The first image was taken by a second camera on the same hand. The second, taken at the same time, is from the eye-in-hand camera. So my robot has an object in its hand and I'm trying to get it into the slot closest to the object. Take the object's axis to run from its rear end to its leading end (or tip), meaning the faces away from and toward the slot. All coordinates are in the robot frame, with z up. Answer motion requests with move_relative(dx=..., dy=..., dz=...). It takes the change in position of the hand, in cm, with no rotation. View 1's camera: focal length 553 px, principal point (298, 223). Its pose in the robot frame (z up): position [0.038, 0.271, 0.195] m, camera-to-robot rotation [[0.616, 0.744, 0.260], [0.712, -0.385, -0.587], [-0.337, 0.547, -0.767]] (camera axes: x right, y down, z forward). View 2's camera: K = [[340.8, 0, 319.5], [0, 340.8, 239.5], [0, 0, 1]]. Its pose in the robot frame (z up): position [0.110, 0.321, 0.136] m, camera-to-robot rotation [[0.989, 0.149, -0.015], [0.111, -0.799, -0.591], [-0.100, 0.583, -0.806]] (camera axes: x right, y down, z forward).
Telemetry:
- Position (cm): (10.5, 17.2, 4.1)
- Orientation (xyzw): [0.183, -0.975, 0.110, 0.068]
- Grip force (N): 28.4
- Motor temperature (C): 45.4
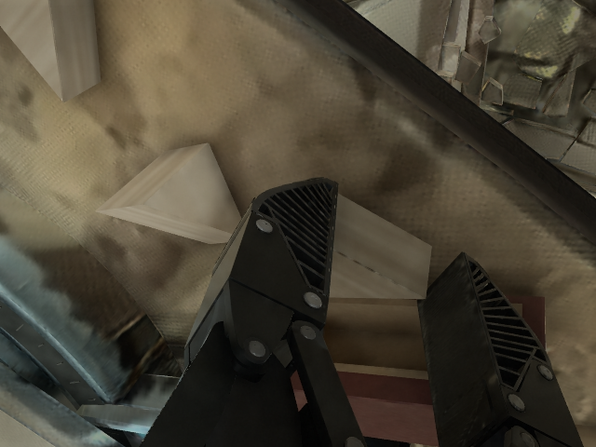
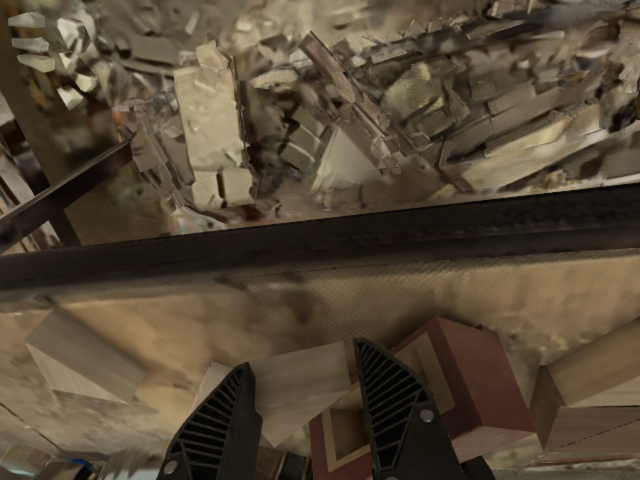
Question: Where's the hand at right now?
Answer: (10.5, 17.2, 4.1)
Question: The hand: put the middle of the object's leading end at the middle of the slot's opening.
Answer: move_relative(dx=3.4, dy=0.4, dz=0.2)
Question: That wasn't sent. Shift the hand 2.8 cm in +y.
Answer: move_relative(dx=0.0, dy=2.8, dz=0.0)
